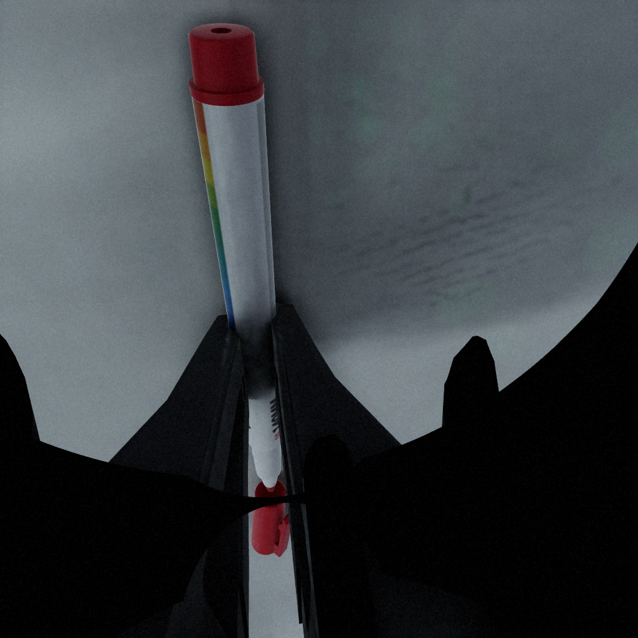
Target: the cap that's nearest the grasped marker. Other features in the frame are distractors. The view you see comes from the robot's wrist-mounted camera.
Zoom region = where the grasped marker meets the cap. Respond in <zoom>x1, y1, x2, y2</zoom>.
<zoom>230, 430, 330, 530</zoom>
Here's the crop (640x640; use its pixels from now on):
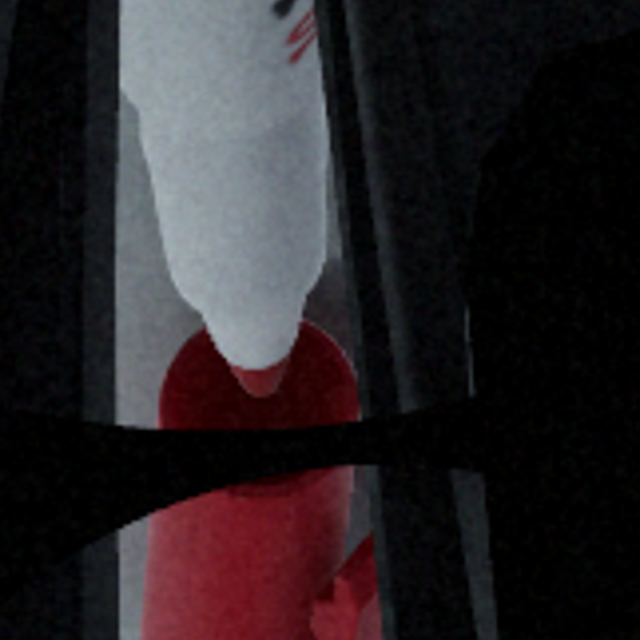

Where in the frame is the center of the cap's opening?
x=259, y=401

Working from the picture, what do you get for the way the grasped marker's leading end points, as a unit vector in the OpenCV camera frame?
[-0.03, 0.71, 0.71]

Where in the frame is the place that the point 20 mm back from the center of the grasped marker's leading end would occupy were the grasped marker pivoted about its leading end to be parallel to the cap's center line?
x=279, y=189

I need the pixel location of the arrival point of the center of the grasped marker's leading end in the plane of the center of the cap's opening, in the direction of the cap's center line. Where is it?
x=260, y=408

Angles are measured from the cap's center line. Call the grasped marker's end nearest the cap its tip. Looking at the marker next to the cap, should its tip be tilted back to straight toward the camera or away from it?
Its tip should be tilted back toward the camera.

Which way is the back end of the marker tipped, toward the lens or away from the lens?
Toward the lens

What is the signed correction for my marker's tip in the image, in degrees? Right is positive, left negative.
-5°

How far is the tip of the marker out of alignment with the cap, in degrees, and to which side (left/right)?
5 degrees, right
